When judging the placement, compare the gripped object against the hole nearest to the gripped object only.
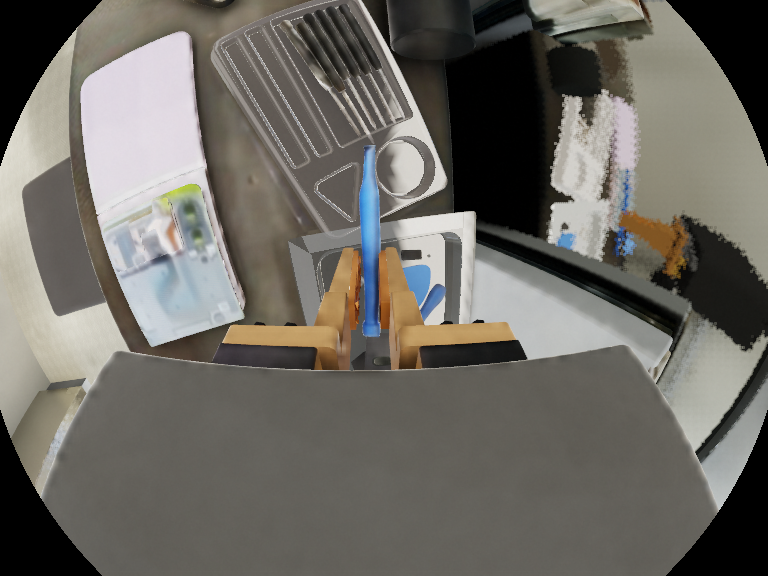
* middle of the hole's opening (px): (382, 361)
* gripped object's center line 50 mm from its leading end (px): (369, 237)
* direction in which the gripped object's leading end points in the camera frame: [0.00, 0.88, 0.47]
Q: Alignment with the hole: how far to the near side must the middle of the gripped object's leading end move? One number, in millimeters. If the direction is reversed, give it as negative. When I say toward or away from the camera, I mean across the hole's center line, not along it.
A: 0
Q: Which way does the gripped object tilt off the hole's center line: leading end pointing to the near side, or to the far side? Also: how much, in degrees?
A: near side, 10.0°
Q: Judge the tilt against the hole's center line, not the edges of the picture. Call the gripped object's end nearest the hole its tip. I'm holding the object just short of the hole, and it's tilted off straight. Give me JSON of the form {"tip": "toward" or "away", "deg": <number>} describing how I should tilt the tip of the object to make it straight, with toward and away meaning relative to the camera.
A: {"tip": "away", "deg": 10.0}
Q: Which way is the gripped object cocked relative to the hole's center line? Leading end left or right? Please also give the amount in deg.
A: left, 1.2°
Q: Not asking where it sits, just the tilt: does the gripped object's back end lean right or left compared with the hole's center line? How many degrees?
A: right, 1.2°
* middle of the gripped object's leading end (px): (371, 336)
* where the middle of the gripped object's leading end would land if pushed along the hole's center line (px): (373, 361)
